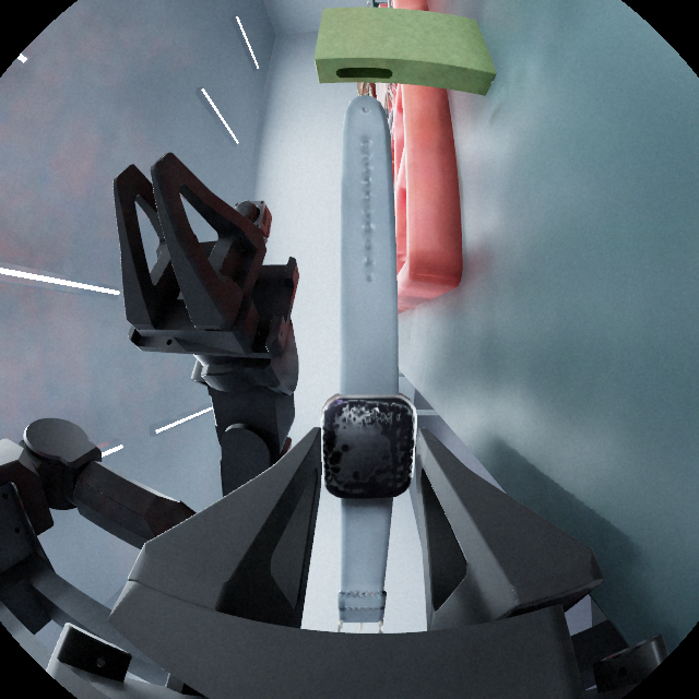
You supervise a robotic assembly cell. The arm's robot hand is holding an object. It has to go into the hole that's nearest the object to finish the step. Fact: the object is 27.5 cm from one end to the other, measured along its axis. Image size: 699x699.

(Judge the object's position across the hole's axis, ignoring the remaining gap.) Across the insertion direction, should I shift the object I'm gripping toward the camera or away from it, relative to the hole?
I should shift it toward the camera.
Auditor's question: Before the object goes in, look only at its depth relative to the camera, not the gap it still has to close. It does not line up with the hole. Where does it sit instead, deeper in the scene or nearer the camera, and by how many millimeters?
Deeper in the scene, 11.2 mm
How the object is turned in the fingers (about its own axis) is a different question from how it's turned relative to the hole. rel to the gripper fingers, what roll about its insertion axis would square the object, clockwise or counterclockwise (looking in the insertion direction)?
counterclockwise
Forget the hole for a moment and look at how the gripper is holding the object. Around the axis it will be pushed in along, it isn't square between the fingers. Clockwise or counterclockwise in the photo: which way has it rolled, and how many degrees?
clockwise, 3 degrees
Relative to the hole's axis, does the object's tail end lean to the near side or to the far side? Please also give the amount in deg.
1 deg to the near side
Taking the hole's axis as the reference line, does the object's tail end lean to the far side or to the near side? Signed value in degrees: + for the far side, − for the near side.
-1
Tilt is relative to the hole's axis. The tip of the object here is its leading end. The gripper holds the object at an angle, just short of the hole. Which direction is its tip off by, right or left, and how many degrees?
Left, 2 degrees
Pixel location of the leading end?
(365, 96)
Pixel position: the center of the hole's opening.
(364, 72)
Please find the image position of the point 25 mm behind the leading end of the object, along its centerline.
(366, 134)
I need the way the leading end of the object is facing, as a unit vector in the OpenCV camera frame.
[0.00, -1.00, -0.03]
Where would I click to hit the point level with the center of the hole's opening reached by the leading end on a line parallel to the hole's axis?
(365, 88)
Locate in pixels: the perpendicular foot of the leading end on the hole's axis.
(364, 80)
